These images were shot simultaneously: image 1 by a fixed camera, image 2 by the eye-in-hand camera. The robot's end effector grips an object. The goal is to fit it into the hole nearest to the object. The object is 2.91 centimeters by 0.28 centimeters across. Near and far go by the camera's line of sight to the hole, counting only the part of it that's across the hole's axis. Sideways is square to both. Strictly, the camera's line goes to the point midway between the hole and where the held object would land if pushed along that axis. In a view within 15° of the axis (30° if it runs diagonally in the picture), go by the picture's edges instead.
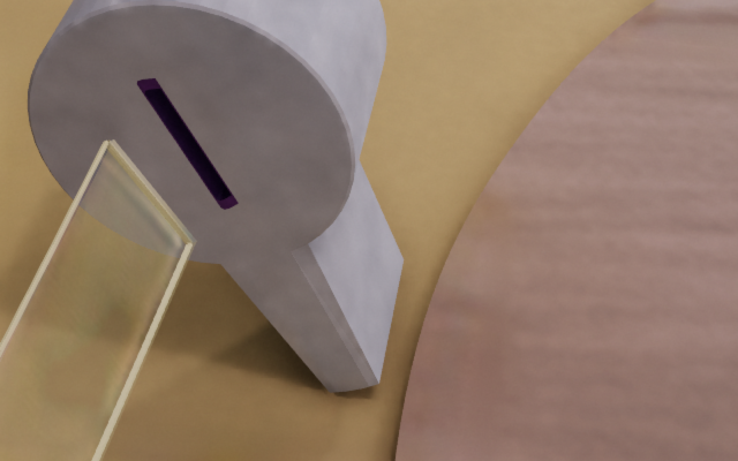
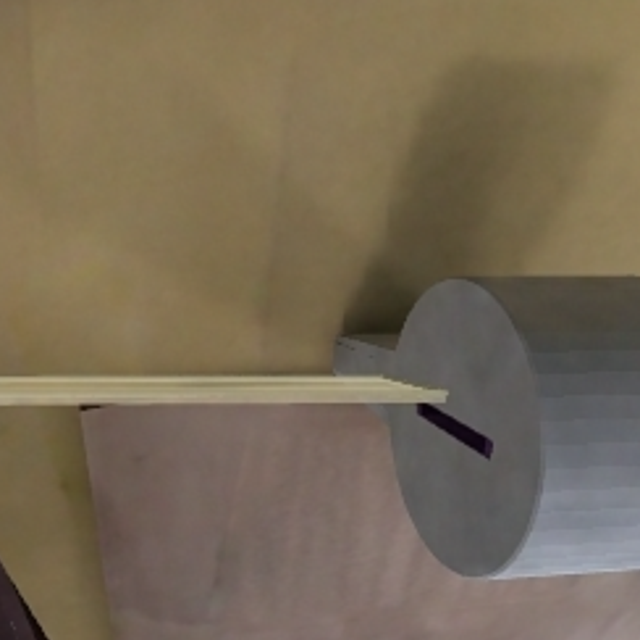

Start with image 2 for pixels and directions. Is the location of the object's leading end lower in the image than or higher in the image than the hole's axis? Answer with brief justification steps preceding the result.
Leading end at (418, 387), hole at (450, 425)
Gap along the axis ≈ 7.2 mm
Pushed straight in, it lands at (447, 387)
Its miss has a component of 38.6 px up in the image
Scale that way ≈ 4.37 px/mm
Offset = 38.6 / 4.37 = 8.8 mm
So: higher

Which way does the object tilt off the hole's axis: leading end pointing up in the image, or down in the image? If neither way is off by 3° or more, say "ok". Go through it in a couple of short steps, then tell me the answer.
Leading end at (418, 387)
50 mm back along its center line: (204, 388)
If it were straight, that would be at (204, 393)
The difference has a component of 4.8 px up in the image
At about 4.58 px/mm, that's 4.8 / 4.58 = 1.0 mm
Its tail end leans asin(1.0 / 50) = 1° that way, so its leading end points down in the image
So: ok

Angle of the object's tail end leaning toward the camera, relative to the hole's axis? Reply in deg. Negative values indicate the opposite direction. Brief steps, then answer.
If it were straight, the object would be seen about 64° from end-on
It's seen about 63° from end-on
Its tail end leans 64 - 63 = 1° toward the camera, so its leading end points away from the camera
So: 1

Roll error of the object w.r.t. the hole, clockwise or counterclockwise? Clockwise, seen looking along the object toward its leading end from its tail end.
counterclockwise
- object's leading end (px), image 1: (152, 188)
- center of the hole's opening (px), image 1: (189, 145)
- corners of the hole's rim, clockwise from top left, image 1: (143, 91), (159, 86), (232, 197), (217, 201)
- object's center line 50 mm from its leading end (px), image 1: (63, 373)
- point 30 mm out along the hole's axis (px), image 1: (147, 246)
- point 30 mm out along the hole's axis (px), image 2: (325, 430)
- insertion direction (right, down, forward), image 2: [0.99, -0.02, 0.15]
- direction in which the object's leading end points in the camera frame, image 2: [0.99, 0.00, 0.17]
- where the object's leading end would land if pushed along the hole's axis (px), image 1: (162, 165)

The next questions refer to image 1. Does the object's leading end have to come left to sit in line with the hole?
no

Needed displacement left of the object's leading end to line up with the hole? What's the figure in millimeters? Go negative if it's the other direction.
-3.4
